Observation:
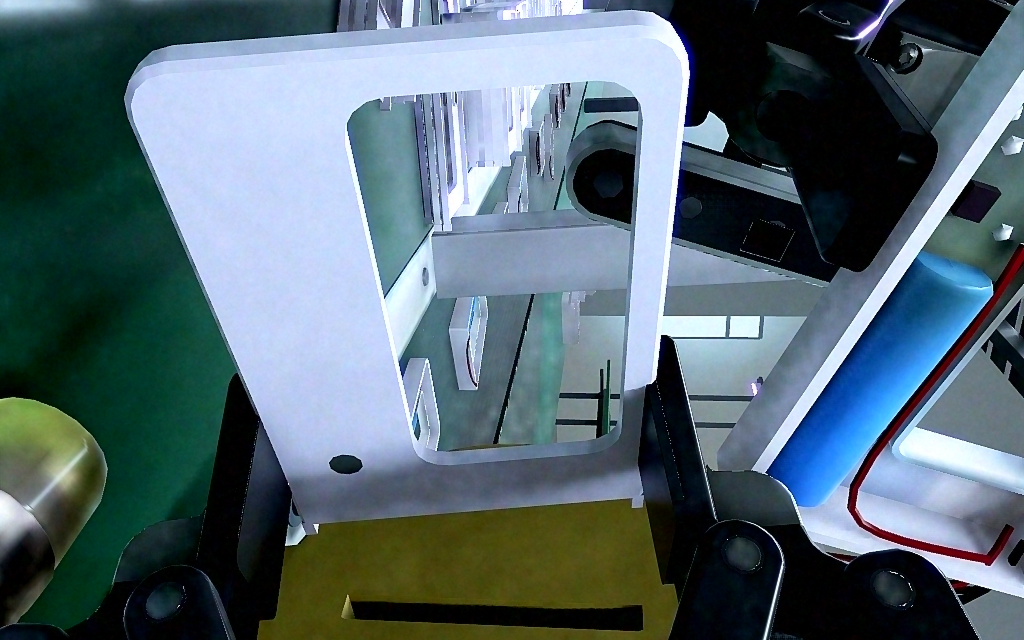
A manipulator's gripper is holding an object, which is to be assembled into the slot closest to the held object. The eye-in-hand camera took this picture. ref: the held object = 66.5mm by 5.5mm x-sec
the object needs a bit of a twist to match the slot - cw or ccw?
cw
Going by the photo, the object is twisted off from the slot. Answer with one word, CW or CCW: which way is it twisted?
CCW
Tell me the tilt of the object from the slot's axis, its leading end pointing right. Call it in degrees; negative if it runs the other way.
0
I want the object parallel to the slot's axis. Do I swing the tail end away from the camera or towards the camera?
away
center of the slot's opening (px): (490, 612)
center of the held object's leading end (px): (474, 510)
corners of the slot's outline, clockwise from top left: (347, 594), (642, 605), (643, 631), (340, 618)
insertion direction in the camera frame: [0.08, 0.81, 0.58]
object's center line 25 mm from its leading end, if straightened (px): (460, 417)
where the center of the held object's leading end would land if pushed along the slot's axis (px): (490, 611)
